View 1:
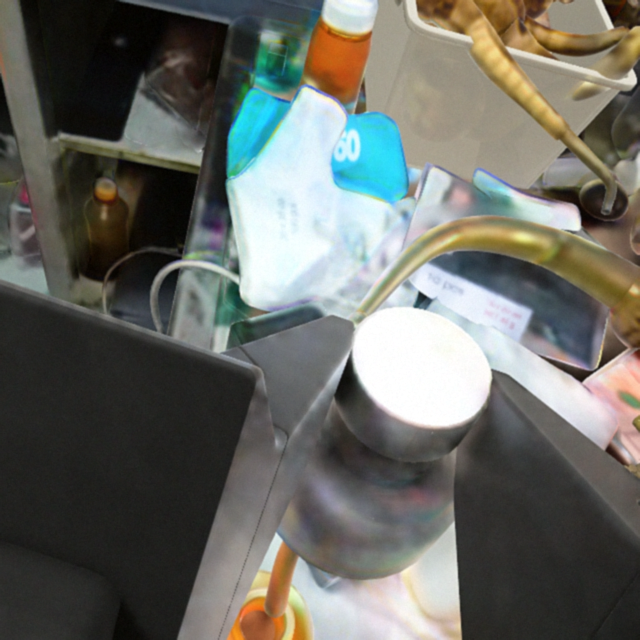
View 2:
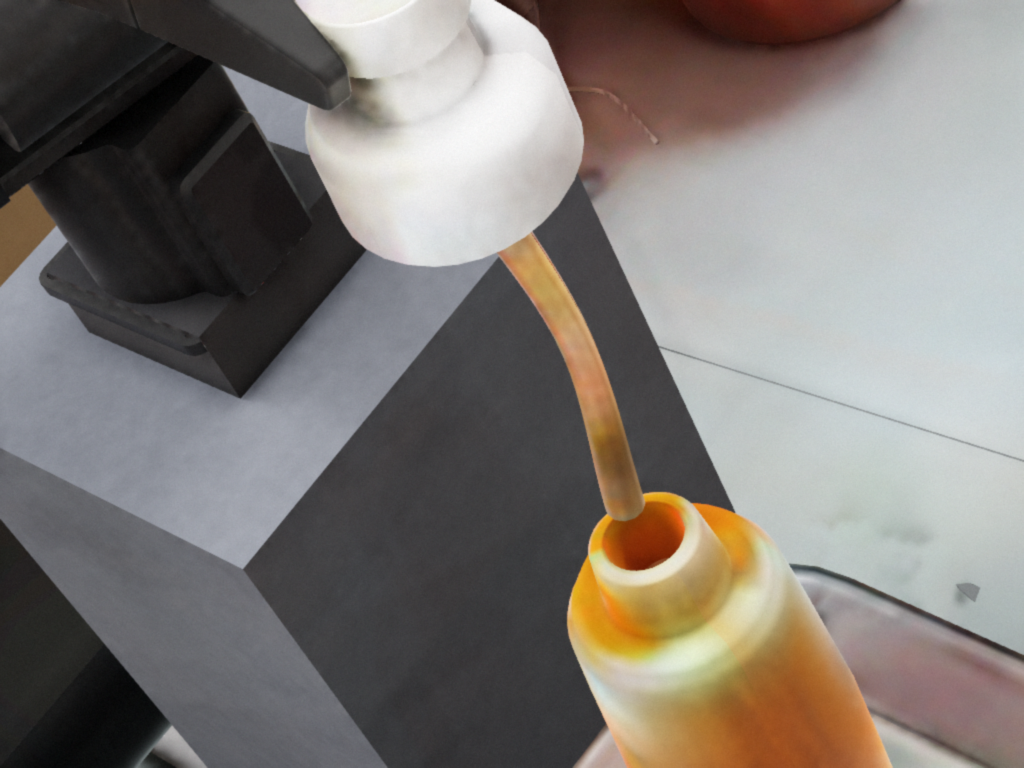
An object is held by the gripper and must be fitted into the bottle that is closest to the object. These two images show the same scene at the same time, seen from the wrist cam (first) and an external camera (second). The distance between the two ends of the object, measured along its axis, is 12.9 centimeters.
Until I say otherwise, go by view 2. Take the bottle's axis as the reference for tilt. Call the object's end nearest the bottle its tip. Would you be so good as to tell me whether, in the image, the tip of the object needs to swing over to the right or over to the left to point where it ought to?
It needs to swing 1.9° over to the right.
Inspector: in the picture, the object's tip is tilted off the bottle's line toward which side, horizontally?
Left
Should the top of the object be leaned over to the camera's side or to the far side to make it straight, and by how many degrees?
To the far side, 4.0 degrees.
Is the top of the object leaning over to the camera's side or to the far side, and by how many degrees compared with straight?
To the camera's side, 4.0 degrees.
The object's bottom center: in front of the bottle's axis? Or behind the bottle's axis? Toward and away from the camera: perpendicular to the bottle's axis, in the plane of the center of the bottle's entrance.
in front
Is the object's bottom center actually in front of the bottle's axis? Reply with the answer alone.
yes
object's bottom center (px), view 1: (274, 606)
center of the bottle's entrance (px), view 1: (263, 621)
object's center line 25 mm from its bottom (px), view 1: (289, 579)
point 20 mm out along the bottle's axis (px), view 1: (272, 608)
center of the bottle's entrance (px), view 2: (643, 536)
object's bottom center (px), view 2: (626, 507)
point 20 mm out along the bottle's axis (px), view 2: (608, 468)
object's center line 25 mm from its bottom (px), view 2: (588, 423)
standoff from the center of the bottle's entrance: 12 mm
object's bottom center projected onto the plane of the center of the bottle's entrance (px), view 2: (647, 547)
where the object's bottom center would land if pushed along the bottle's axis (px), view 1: (268, 614)
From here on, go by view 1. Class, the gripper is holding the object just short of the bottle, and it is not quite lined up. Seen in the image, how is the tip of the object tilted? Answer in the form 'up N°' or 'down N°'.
down 4.4°
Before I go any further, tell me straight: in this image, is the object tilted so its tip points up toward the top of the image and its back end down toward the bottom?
No
